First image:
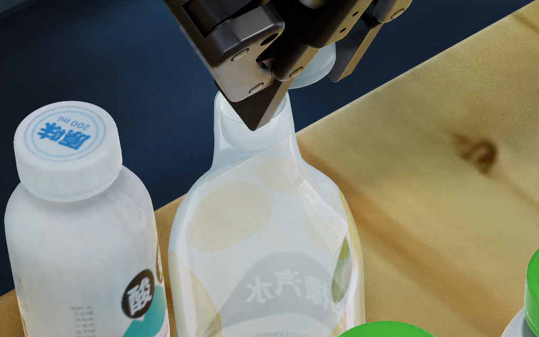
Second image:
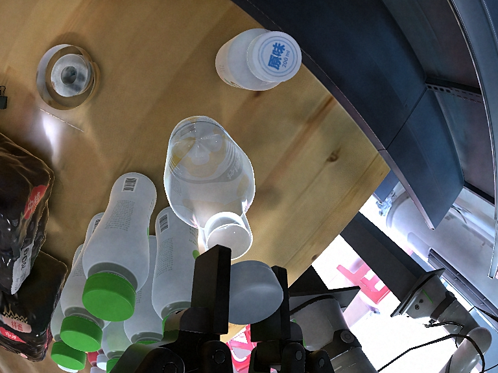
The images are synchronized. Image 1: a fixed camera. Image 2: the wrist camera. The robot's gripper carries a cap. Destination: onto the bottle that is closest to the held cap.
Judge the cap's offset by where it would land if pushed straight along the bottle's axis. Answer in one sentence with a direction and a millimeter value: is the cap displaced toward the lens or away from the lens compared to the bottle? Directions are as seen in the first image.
It is displaced 0.9 mm toward the lens.

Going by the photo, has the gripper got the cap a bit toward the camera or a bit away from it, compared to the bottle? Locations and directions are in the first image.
A bit toward the camera, 0.9 mm.

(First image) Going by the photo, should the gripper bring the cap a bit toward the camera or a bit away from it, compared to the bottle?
A bit away from the camera, 0.9 mm.

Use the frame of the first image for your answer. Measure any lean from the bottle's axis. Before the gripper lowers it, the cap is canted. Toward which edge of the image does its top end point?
Left

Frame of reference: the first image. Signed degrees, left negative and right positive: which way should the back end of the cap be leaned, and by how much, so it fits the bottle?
+2°

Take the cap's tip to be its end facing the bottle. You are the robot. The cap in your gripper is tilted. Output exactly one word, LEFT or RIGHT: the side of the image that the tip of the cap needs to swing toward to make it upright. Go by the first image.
LEFT

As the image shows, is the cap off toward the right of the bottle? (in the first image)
Yes

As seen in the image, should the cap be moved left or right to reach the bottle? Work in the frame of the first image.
Left

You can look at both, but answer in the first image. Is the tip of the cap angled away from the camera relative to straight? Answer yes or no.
no

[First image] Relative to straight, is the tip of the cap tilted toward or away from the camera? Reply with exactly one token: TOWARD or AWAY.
TOWARD
